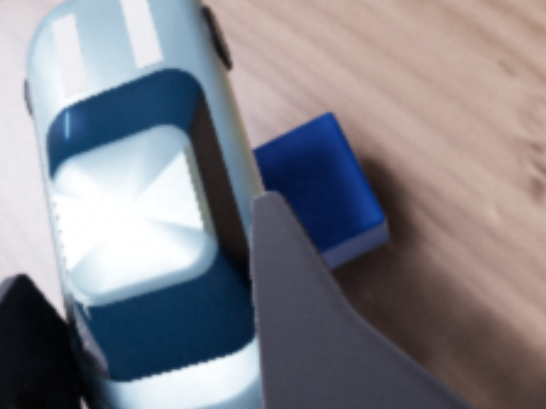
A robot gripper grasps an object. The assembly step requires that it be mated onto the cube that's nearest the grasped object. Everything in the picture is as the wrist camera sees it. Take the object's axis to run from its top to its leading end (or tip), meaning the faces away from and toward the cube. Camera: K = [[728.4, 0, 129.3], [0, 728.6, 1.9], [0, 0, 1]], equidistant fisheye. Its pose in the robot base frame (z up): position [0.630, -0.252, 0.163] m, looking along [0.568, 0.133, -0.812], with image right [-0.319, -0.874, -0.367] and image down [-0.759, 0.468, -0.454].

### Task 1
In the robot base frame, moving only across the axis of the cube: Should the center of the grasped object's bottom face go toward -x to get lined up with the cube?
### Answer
No
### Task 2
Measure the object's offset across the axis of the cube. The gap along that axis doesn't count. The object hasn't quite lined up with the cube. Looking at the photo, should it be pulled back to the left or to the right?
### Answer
It should be pulled back to the right.
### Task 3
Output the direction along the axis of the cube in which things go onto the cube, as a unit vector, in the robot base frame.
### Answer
[0.00, 0.00, -1.00]
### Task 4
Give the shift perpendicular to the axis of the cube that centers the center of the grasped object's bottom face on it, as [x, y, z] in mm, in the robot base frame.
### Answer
[1.8, -17.4, 0.0]
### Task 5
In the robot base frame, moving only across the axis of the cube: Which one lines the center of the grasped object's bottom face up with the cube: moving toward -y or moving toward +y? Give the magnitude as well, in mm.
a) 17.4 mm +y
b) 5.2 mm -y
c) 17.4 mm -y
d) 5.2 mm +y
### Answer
c
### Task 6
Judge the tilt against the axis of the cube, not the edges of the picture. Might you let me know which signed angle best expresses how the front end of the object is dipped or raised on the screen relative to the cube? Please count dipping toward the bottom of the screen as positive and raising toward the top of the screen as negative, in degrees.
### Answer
+2°
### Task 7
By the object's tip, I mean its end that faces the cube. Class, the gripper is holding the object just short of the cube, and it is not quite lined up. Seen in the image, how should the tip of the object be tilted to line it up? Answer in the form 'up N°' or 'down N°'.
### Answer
up 2°
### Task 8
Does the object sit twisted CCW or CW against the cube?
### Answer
It sits twisted 7° CW.
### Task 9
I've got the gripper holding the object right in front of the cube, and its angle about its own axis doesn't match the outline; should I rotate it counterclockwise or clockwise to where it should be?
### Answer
Rotate it 7° counterclockwise.
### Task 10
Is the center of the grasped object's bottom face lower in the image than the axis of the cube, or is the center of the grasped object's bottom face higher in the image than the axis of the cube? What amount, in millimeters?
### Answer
Lower, 7.6 mm
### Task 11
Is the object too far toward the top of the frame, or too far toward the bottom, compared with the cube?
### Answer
Too far toward the bottom
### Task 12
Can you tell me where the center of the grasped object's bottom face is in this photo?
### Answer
[167, 203]
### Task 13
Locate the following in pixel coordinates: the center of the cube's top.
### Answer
[300, 192]
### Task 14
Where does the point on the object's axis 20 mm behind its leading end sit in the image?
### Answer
[117, 164]
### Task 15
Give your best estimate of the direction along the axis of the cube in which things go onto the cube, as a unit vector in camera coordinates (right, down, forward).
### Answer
[0.37, 0.45, 0.81]
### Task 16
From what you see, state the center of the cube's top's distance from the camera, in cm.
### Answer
14.3 cm
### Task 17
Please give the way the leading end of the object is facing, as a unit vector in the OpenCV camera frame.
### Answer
[0.37, 0.49, 0.79]
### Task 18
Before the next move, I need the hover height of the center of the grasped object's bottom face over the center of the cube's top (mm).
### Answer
33.6 mm
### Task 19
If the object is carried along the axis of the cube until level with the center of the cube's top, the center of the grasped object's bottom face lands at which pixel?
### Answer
[223, 239]
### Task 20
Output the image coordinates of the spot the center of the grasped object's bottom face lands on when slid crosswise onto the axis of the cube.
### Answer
[265, 143]
